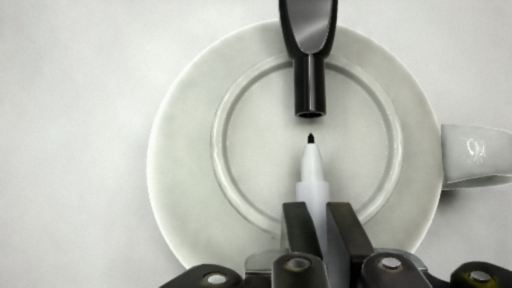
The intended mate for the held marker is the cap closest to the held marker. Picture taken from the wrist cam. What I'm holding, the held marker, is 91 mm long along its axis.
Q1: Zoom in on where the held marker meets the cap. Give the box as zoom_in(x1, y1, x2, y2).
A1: zoom_in(210, 50, 380, 220)
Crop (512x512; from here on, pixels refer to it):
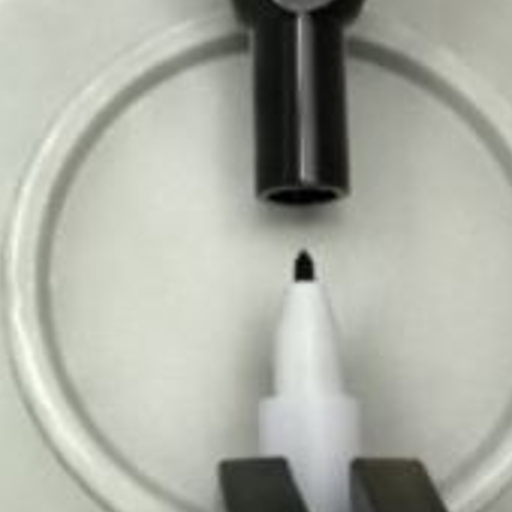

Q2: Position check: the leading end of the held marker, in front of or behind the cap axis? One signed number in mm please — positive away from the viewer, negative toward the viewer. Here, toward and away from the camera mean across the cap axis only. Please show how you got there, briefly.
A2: Leading end at (303, 247), cap at (302, 196)
Gap along the axis ≈ 5.9 mm
Pushed straight in, it lands at (301, 192)
Its miss has a component of 4.0 px toward the viewer
Scale that way ≈ 2.21 px/mm
Offset = 4.0 / 2.21 = 1.8 mm
=> -1.8

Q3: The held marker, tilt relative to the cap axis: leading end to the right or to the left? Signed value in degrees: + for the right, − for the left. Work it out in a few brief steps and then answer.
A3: Leading end at (303, 247)
20 mm back along its center line: (309, 439)
If it were straight, that would be at (308, 440)
The difference has a component of 1.0 px to the right
At about 9.88 px/mm, that's 1.0 / 9.88 = 0.1 mm
Its tail end leans asin(0.1 / 20) = 0° that way
=> 0

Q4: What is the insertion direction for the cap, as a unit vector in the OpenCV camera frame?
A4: [-0.01, -0.98, 0.18]

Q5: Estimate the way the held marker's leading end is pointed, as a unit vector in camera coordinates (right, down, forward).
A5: [-0.01, -0.98, 0.20]
